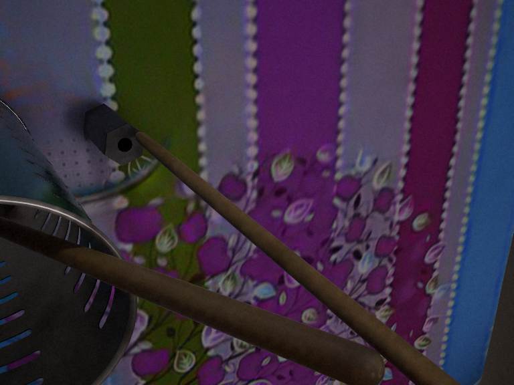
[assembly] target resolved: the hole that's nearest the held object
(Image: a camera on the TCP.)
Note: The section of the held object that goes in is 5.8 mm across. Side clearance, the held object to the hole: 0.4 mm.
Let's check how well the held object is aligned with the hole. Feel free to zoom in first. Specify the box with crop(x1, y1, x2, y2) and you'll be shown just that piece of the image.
crop(90, 80, 190, 180)
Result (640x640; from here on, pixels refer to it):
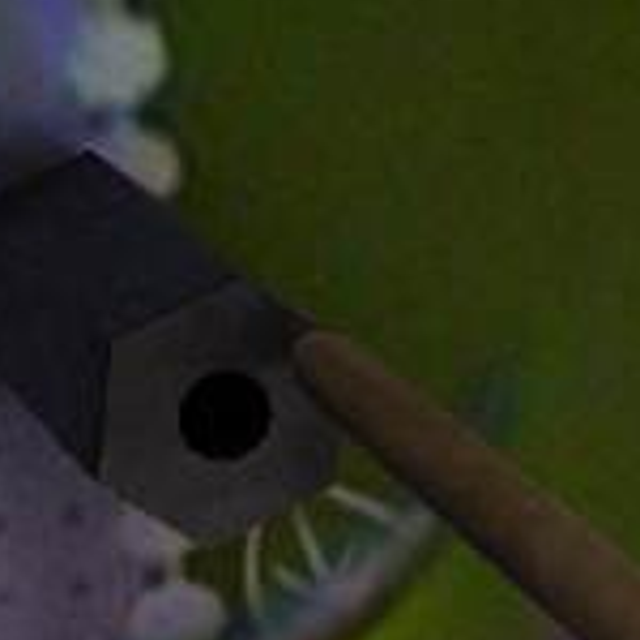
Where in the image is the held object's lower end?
(311, 354)
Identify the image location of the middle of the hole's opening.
(225, 416)
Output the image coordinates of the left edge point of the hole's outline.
(178, 424)
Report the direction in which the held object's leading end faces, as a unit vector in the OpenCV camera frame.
[-0.58, -0.43, 0.70]
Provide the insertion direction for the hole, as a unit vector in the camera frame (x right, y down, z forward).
[-0.49, -0.36, 0.80]
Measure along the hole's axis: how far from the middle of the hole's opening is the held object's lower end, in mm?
4 mm
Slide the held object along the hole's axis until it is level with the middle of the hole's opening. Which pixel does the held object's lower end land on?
(291, 337)
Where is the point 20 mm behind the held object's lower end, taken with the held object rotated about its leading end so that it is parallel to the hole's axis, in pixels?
(411, 440)
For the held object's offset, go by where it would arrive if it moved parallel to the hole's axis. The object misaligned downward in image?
No
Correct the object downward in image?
Yes
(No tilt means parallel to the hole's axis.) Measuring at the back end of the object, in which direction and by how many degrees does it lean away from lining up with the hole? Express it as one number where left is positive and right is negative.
-6°
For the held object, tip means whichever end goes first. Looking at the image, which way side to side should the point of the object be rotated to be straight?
Right
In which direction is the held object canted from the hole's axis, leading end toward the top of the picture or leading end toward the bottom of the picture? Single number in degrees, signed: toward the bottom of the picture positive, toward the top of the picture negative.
-6
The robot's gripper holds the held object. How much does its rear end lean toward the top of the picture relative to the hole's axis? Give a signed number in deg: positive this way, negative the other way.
-6
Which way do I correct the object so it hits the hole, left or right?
left
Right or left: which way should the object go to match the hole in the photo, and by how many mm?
Left, 5 mm
